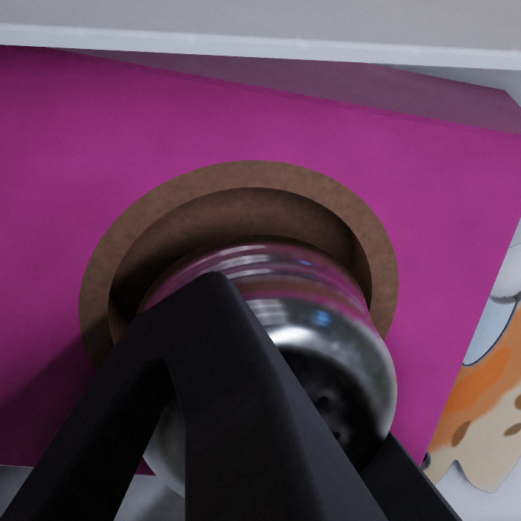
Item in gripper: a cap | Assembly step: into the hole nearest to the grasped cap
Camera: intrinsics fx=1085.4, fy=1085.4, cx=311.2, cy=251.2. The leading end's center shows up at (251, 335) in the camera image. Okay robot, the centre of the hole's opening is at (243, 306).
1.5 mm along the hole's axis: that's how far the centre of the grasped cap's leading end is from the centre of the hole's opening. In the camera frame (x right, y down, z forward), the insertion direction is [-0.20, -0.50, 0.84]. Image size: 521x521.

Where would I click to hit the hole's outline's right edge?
(370, 270)
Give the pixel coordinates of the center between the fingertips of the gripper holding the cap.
(268, 378)
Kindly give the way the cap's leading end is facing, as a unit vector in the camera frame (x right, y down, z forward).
[-0.17, -0.52, 0.83]
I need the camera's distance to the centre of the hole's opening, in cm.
15.2 cm
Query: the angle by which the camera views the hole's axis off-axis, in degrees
34.4
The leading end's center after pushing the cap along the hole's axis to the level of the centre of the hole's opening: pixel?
(250, 330)
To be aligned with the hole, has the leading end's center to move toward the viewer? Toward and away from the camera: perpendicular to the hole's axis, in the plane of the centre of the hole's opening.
yes
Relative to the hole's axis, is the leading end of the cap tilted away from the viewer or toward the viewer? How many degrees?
0.8° toward
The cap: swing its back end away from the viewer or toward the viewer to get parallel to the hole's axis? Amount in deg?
0.8° toward
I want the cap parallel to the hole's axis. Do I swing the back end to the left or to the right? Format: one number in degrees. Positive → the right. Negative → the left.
2.1
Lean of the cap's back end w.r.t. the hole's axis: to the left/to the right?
left
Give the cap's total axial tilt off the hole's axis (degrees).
2.2
